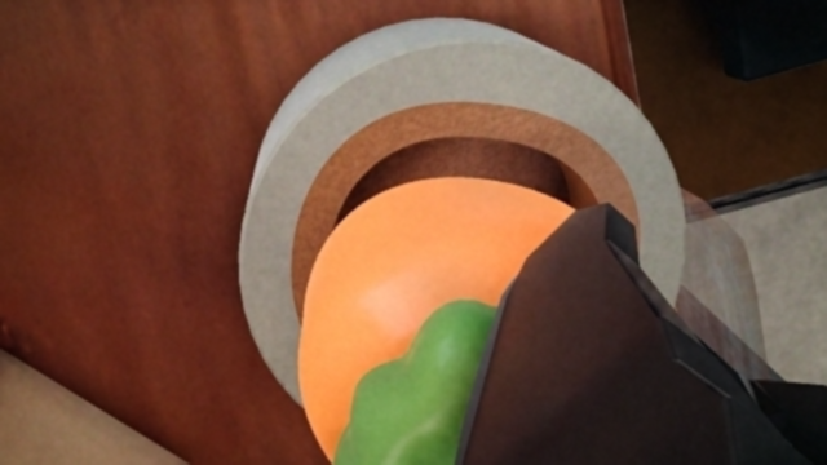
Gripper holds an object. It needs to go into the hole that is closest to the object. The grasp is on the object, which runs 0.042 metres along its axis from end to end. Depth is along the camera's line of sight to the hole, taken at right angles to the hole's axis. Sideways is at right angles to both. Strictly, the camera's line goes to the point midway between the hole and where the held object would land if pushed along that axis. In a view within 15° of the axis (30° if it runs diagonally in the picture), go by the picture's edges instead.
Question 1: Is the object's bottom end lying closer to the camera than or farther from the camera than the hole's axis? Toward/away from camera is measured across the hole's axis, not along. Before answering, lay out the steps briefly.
Leading end at (464, 321), hole at (468, 268)
Gap along the axis ≈ 23.7 mm
Pushed straight in, it lands at (437, 254)
Its miss has a component of 25.6 px closer to the camera
Scale that way ≈ 6.3 px/mm
Offset = 25.6 / 6.3 = 4.1 mm
=> Closer
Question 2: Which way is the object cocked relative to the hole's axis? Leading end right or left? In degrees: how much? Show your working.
Leading end at (464, 321)
10 mm back along its center line: (470, 359)
If it were straight, that would be at (479, 358)
The difference has a component of 8.3 px left
At about 9.07 px/mm, that's 8.3 / 9.07 = 0.9 mm
Its tail end leans asin(0.9 / 10) = 5° that way, so its leading end points right
=> Right, 5°
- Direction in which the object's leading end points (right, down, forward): [-0.02, -0.32, 0.95]
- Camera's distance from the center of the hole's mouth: 13.0 cm
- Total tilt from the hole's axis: 6°
